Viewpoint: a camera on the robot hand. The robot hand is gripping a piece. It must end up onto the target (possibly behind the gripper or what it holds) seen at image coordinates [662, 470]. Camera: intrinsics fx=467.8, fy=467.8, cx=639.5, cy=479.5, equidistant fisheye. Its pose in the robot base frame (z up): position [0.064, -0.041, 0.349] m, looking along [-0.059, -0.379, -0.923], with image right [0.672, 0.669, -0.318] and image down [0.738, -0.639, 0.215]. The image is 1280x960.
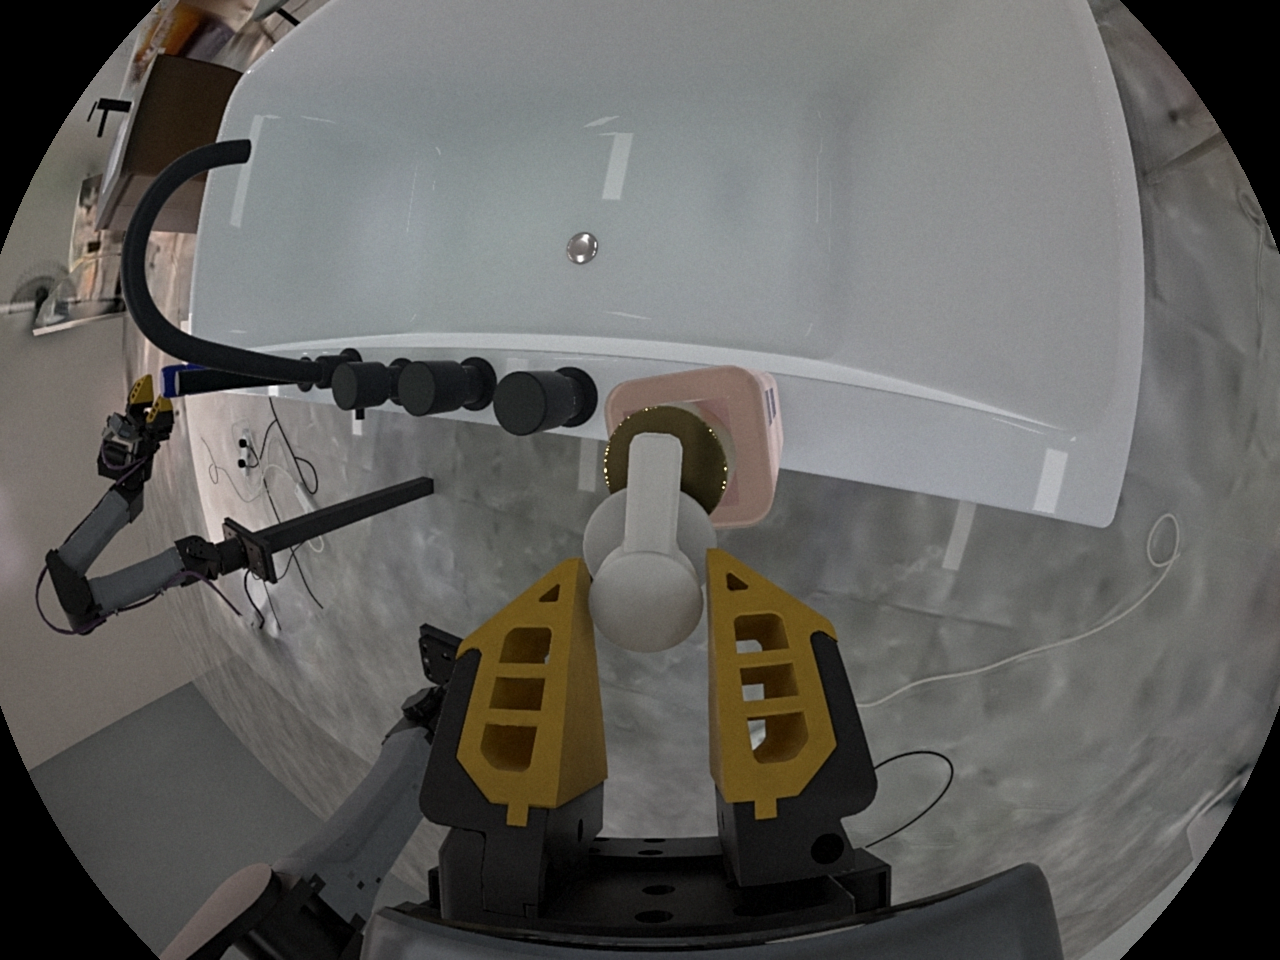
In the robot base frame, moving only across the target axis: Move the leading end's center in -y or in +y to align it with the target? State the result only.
+y
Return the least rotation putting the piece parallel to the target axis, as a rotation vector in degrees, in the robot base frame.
[11, -11, 0]
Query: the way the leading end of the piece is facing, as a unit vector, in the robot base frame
[-0.19, -0.19, -0.96]
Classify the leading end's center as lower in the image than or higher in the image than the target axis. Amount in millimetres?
lower, 23 mm
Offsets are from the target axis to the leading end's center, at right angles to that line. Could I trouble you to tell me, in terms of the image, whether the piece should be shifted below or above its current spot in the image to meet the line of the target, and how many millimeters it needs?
Above, 23 mm
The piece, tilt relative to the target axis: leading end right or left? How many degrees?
left, 16°
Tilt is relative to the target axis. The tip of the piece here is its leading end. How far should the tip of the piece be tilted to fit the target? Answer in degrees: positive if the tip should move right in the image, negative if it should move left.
+16°
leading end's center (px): [649, 548]
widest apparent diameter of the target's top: 129 px
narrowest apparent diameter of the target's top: 120 px
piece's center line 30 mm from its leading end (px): [646, 591]
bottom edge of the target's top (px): [661, 532]
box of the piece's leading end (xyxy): [583, 483, 716, 607]
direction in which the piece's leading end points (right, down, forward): [0.05, -0.23, 0.97]
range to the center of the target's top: 14.7 cm
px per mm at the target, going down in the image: 3.1
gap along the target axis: 8 mm
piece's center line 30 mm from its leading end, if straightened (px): [615, 588]
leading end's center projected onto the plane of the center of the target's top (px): [657, 539]
